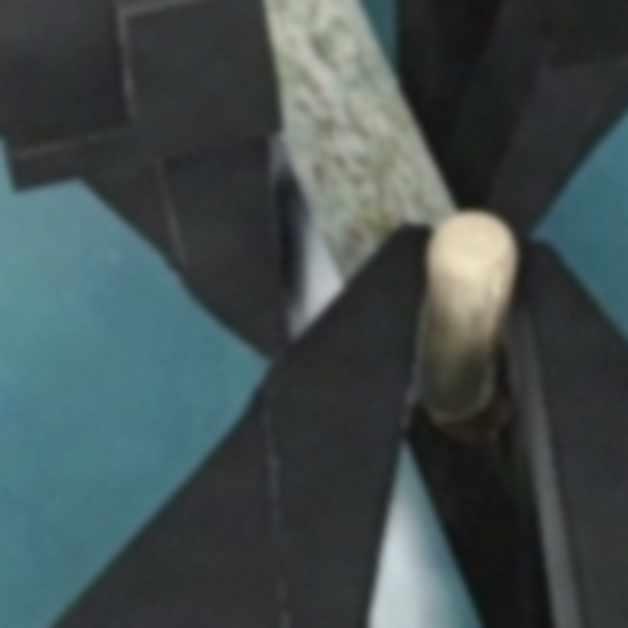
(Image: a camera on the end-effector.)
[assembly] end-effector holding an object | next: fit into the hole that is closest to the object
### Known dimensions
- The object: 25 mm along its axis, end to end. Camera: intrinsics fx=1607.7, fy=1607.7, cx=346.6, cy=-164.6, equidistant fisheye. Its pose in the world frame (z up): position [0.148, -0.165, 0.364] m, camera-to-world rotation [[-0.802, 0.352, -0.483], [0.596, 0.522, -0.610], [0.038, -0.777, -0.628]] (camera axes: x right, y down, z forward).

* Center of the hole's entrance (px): x=471, y=407
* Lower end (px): x=450, y=396
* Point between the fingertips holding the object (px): x=476, y=261
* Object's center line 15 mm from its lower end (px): x=464, y=303
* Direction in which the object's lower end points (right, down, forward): [-0.05, 0.83, 0.55]
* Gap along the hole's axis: 1.5 mm
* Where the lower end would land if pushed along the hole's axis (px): x=448, y=403
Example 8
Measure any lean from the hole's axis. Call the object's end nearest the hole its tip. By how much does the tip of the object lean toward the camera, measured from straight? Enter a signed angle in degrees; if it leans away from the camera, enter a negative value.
6°
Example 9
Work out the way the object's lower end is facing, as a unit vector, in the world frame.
[0.07, 0.07, -1.00]
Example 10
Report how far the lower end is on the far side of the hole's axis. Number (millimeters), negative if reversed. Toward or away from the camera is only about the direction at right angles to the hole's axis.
0.0
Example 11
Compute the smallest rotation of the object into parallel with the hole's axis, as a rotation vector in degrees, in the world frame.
[-4, 4, 0]
